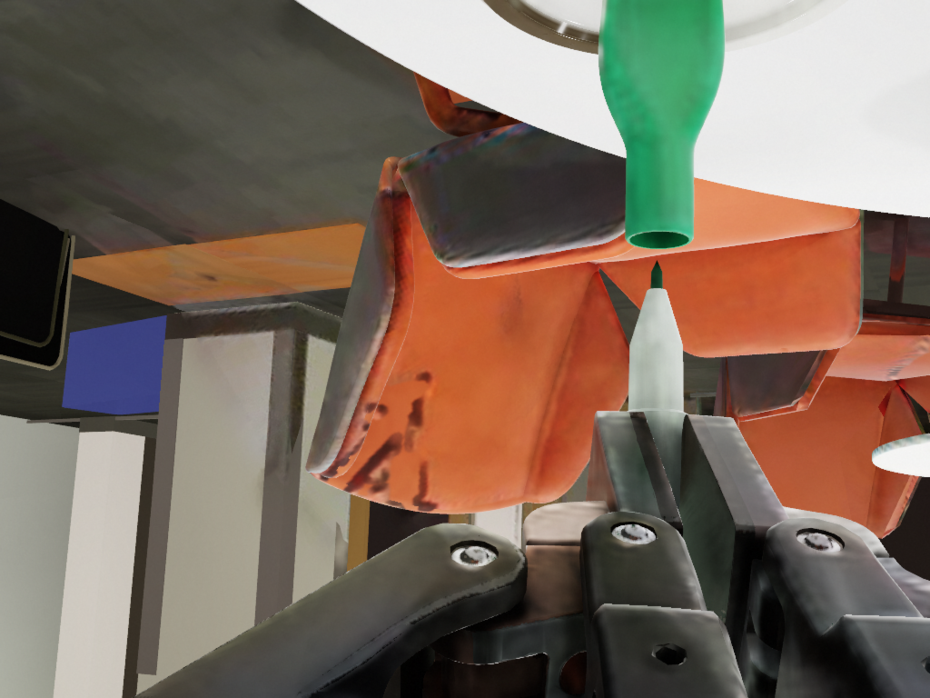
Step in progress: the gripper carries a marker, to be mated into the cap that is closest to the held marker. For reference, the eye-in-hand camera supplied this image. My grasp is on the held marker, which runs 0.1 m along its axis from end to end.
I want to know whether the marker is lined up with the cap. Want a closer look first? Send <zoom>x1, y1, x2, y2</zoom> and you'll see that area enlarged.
<zoom>590, 170, 860, 440</zoom>
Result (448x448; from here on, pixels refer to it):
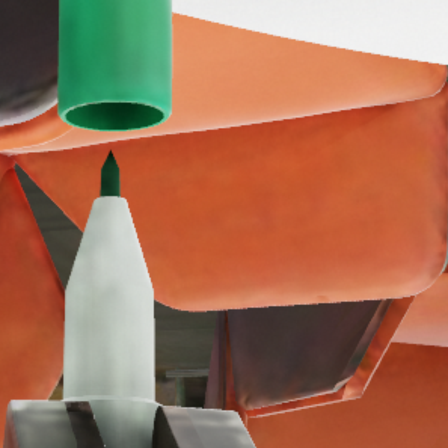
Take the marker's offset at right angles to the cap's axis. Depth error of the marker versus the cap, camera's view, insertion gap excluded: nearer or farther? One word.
farther
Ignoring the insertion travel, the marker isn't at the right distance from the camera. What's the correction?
Bring it closer to the camera.
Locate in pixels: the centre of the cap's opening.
(114, 116)
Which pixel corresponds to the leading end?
(110, 149)
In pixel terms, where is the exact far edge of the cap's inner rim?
(114, 130)
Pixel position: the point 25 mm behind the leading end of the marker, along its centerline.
(108, 406)
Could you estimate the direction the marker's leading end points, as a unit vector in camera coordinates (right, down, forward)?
[0.04, -0.98, 0.18]
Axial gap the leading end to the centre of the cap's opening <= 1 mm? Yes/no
No
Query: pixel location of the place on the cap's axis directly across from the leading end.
(114, 143)
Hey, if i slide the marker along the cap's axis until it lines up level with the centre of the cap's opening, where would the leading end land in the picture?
(110, 122)
